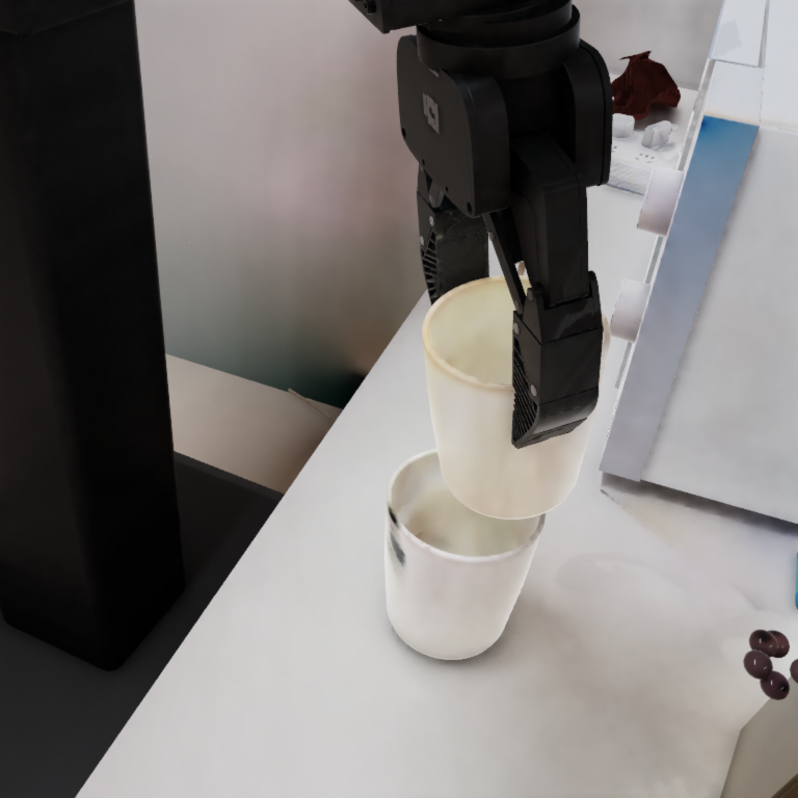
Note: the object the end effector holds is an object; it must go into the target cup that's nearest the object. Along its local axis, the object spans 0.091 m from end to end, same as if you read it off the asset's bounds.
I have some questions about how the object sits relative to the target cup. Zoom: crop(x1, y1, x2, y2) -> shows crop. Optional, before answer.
crop(350, 260, 790, 700)
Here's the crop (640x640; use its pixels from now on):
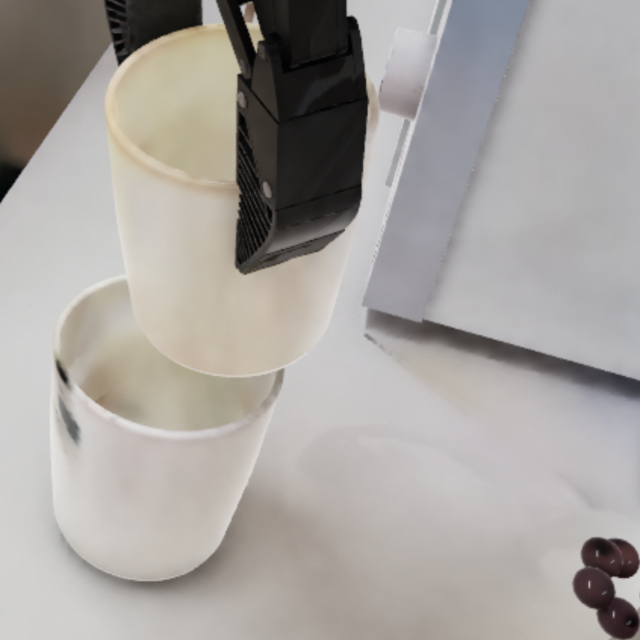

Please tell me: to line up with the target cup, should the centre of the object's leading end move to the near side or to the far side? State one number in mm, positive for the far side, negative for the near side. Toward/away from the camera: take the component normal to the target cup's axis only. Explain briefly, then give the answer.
Leading end at (230, 308), target cup at (169, 347)
Gap along the axis ≈ 17.3 mm
Pushed straight in, it lands at (223, 344)
Its miss has a component of 14.7 px to the far side
Scale that way ≈ 1.96 px/mm
Offset = 14.7 / 1.96 = 7.5 mm
=> -7.5

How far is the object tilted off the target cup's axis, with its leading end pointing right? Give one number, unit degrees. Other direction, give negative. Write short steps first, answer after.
Leading end at (230, 308)
50 mm back along its center line: (236, 199)
If it were straight, that would be at (255, 194)
The difference has a component of 18.2 px left
At about 3.15 px/mm, that's 18.2 / 3.15 = 5.8 mm
Its back end leans asin(5.8 / 50) = 7° that way, so its leading end points right
=> 7

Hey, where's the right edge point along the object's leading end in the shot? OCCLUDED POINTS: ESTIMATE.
(326, 319)

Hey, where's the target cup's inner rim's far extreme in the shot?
(184, 278)

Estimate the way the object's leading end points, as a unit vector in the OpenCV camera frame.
[0.05, 0.75, 0.66]

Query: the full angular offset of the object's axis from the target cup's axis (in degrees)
8
